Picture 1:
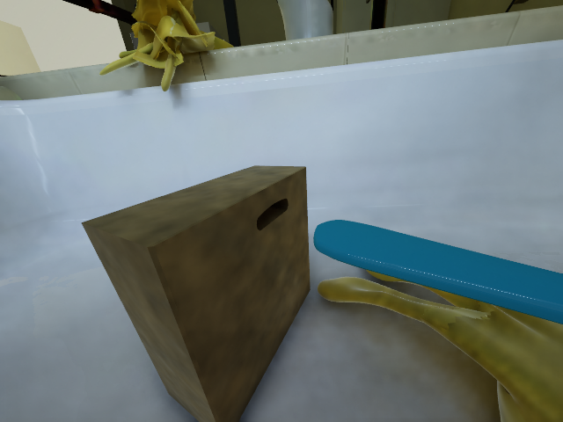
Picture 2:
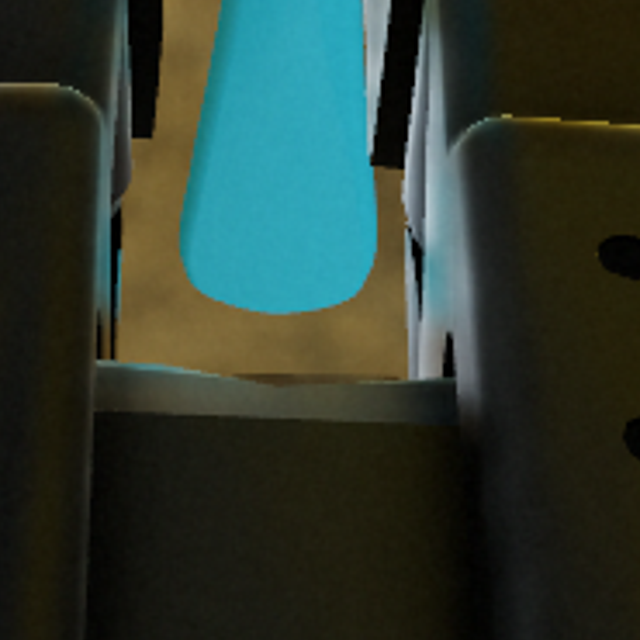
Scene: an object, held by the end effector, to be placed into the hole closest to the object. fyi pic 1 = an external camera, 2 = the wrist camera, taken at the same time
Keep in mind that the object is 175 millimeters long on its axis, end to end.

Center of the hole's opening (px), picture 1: (274, 211)
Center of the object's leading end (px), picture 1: (317, 230)
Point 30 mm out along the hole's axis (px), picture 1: (350, 222)
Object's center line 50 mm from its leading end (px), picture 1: (497, 276)
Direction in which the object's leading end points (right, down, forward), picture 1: [-0.79, -0.17, 0.58]
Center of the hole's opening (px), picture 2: (313, 399)
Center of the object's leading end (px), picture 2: (272, 297)
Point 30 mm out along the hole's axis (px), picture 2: (286, 310)
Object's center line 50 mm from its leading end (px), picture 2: (283, 110)
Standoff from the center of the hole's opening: 17.1 mm
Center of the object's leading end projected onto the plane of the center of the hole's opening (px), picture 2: (288, 348)
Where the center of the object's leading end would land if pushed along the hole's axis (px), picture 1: (279, 223)

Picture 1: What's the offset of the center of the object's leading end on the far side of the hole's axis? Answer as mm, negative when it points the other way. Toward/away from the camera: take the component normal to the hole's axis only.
6.3

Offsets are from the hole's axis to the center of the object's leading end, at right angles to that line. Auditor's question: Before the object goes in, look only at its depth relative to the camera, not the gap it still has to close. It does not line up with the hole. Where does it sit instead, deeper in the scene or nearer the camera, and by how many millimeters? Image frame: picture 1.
Deeper in the scene, 6.3 mm

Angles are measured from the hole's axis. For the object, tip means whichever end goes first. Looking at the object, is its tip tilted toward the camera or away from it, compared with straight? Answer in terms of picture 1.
away

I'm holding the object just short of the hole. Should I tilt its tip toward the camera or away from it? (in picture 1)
Toward the camera.

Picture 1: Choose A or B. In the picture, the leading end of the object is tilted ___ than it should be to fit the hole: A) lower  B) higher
B
